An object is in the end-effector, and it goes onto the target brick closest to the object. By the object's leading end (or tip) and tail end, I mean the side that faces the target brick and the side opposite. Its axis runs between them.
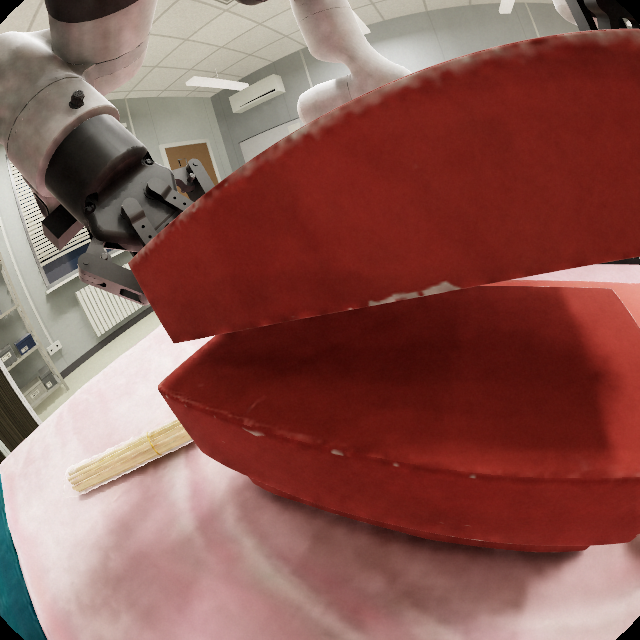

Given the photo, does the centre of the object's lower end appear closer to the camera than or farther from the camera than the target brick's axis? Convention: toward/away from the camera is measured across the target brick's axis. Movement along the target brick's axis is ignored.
farther
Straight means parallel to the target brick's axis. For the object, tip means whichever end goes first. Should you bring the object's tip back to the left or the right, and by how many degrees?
The left, 10°
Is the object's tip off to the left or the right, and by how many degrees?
The right, 10°
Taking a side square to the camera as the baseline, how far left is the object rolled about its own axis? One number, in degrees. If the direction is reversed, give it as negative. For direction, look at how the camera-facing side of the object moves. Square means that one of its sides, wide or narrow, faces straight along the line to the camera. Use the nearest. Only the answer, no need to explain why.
19
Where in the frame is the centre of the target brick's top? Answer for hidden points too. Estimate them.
(397, 340)
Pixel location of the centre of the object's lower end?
(397, 250)
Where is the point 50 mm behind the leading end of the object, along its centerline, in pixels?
(354, 146)
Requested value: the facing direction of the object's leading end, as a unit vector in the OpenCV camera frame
[0.41, 0.84, 0.35]
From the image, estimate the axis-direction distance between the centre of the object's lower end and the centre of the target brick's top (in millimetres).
34.9 mm
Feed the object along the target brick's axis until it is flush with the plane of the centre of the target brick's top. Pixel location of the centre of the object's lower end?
(408, 317)
